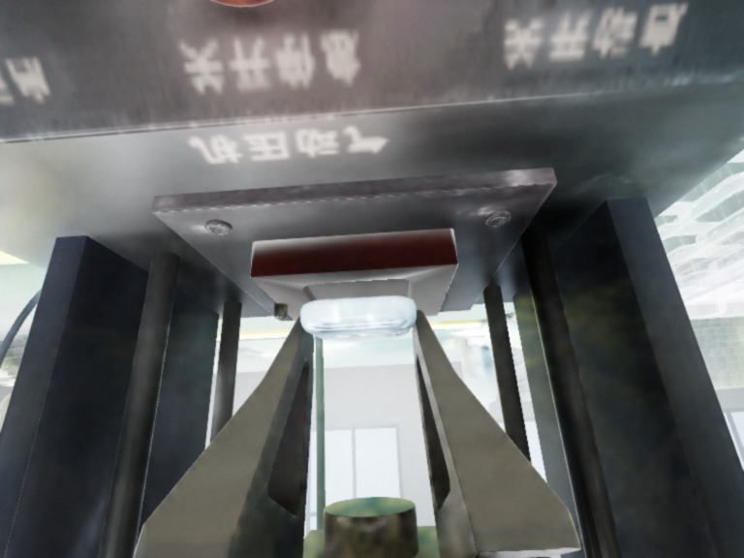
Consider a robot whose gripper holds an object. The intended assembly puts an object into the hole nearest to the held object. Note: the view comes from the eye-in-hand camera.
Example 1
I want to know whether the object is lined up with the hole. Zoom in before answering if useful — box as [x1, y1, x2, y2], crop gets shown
[210, 100, 530, 420]
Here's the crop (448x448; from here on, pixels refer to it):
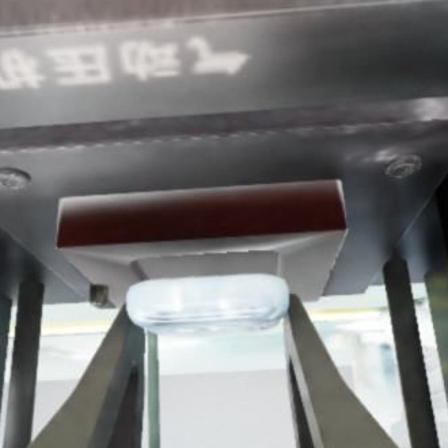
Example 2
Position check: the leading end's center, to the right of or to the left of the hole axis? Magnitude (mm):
Left, 0.4 mm
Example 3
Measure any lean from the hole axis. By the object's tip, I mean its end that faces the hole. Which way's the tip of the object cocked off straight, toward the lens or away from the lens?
Toward
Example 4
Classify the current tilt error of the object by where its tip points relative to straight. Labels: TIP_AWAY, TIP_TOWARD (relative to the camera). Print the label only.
TIP_TOWARD
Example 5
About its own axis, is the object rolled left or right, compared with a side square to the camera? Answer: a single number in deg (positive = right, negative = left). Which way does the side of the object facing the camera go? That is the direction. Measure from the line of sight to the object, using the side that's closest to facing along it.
-3
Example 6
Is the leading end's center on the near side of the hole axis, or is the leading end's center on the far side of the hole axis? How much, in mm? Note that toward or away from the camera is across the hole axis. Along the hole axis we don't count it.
Near side, 33.6 mm
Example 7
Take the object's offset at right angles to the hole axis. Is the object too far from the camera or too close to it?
Too close to the camera, by 33.6 mm.
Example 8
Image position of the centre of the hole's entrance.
(211,280)
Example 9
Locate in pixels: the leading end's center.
(210,290)
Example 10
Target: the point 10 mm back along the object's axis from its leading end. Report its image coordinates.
(212,328)
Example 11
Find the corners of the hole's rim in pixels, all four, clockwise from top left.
(122,258), (286,248), (279,296), (155,304)
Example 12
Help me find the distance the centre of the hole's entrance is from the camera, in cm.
17.6 cm
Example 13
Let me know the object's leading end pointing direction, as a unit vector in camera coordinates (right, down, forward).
[-0.05, -0.97, 0.24]
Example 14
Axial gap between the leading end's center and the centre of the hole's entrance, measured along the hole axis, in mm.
13.5 mm
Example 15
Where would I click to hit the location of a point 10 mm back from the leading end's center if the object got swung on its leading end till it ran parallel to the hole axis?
(211,327)
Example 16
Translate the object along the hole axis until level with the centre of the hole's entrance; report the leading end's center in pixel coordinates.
(209,243)
